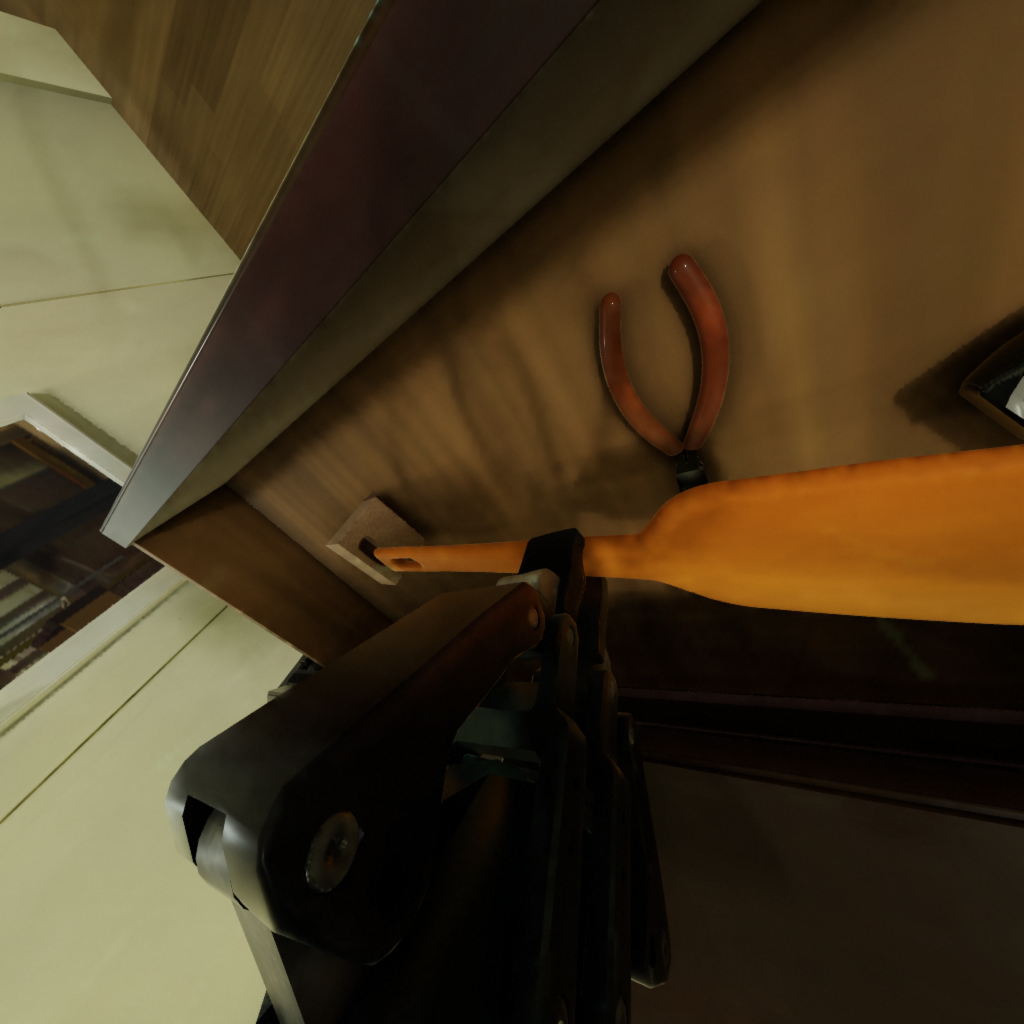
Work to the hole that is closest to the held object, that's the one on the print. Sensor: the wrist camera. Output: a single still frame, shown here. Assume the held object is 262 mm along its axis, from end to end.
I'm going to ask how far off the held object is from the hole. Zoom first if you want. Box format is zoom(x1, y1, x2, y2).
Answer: zoom(320, 480, 480, 640)
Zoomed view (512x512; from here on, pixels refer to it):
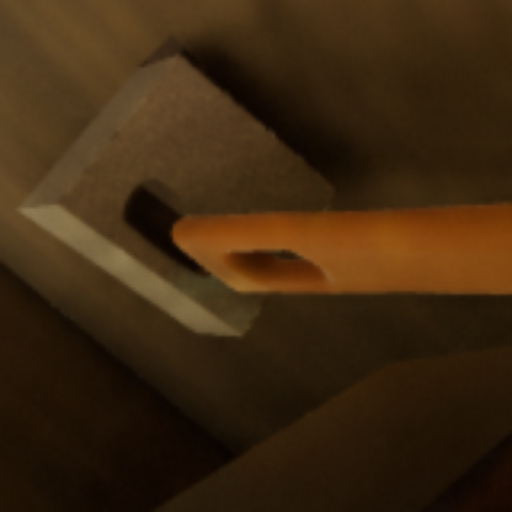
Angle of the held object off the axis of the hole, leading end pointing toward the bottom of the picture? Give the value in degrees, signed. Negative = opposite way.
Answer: -1.2
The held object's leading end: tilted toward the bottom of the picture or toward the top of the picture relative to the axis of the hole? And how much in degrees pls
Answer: up, 1.2°
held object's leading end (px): [210, 255]
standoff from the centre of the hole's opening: 26 mm
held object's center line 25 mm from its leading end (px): [275, 256]
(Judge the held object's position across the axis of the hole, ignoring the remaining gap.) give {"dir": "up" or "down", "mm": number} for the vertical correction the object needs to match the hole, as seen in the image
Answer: {"dir": "up", "mm": 6}
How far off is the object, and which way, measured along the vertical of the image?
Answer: 6 mm toward the bottom
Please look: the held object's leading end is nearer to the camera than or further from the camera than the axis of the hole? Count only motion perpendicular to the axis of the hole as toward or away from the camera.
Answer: nearer
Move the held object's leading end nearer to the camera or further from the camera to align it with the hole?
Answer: further
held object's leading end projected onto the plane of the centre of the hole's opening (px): [157, 257]
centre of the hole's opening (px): [179, 229]
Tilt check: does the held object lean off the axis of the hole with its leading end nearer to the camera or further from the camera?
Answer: nearer
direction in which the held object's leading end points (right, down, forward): [-0.77, 0.09, 0.64]
